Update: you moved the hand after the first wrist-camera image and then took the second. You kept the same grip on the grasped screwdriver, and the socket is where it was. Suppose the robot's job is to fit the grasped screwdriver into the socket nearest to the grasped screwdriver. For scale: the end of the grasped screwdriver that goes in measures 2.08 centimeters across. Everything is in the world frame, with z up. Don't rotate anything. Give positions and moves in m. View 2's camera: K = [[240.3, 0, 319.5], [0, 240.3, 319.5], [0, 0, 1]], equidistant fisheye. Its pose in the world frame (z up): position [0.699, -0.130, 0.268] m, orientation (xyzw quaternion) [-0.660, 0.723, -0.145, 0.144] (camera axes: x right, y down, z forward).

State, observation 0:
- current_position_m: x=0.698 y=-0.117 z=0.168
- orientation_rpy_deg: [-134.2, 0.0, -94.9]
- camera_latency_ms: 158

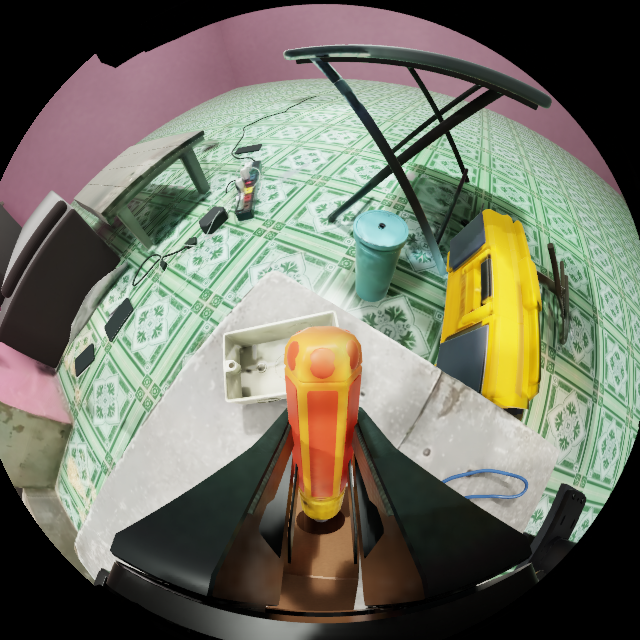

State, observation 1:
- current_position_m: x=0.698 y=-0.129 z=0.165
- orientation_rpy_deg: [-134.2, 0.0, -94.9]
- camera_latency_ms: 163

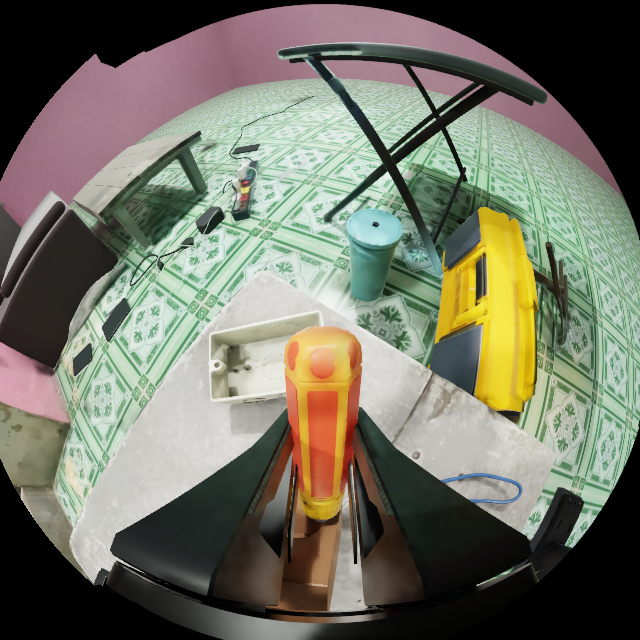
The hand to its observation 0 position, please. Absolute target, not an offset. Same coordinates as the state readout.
x=0.698 y=-0.117 z=0.168
